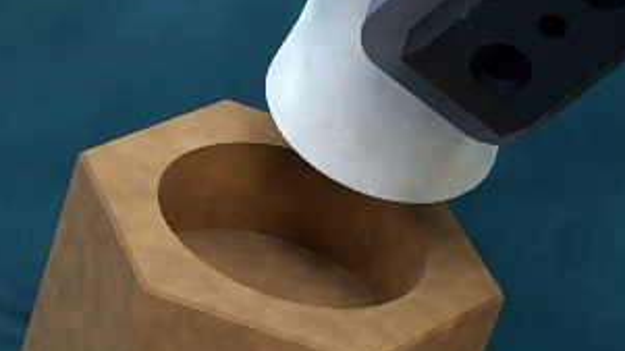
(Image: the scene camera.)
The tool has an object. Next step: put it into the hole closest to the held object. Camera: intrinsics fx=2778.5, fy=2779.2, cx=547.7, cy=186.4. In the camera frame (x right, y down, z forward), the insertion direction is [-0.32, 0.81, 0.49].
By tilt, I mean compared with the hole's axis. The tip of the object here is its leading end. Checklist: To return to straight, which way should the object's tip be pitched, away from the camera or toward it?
The tip should be pitched 11.7° toward the camera.
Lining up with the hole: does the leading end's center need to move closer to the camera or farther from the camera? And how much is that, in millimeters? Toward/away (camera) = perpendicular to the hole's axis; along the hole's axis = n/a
Closer, 15 mm
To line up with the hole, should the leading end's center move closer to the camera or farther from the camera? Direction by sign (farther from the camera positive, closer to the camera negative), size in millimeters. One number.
-15
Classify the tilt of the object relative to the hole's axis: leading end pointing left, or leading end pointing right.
Left
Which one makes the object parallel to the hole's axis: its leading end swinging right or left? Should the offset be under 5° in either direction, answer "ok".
ok
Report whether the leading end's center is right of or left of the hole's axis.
Right
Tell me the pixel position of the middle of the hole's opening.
x=294, y=222
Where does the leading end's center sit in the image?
x=383, y=112
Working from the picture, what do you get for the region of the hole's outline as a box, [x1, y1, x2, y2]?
[157, 142, 428, 308]
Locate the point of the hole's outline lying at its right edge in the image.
x=427, y=268
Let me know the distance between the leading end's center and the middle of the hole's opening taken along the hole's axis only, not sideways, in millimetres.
9 mm
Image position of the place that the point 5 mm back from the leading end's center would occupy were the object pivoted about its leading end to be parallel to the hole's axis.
x=395, y=77
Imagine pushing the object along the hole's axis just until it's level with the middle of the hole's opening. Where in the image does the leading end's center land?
x=361, y=174
